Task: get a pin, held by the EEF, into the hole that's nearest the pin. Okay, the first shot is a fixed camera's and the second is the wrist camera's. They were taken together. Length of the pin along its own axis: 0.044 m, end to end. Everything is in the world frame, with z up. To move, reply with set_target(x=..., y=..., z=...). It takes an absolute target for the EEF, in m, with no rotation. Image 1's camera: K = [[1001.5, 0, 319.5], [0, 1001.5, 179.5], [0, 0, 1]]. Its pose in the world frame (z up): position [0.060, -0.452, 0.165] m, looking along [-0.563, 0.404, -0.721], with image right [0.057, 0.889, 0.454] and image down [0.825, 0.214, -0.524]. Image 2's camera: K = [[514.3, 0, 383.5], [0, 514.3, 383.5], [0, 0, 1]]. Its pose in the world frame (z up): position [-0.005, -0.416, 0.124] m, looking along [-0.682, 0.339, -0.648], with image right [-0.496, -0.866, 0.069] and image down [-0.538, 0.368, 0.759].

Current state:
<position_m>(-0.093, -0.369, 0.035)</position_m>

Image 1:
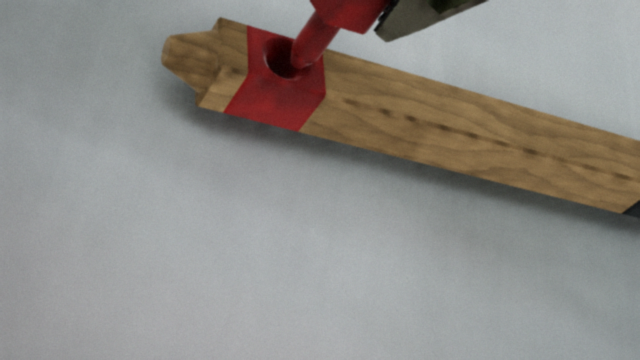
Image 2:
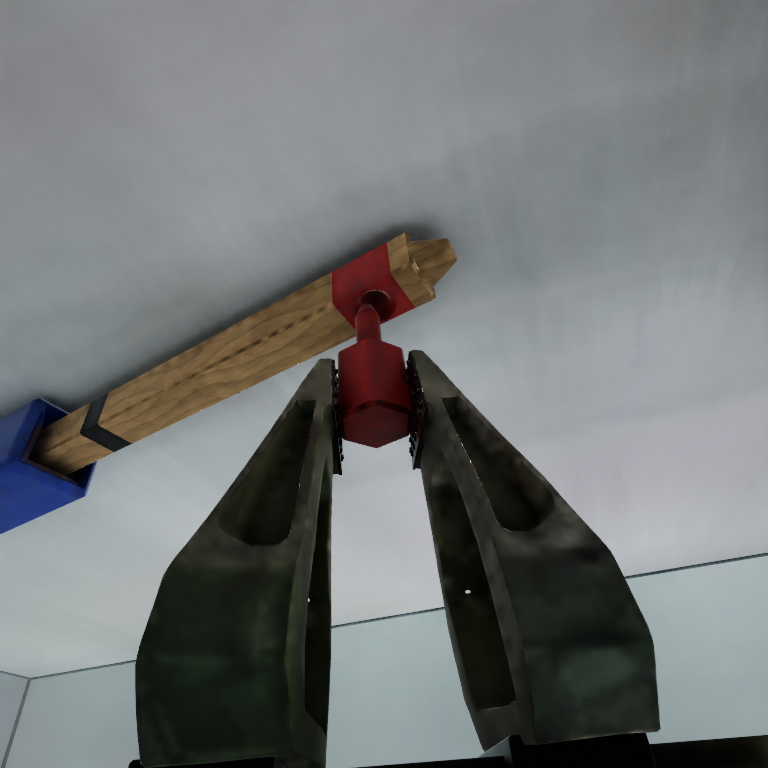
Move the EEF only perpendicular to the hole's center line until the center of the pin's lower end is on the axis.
set_target(x=-0.096, y=-0.370, z=0.035)
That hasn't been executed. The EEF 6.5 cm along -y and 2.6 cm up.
set_target(x=-0.093, y=-0.434, z=0.061)
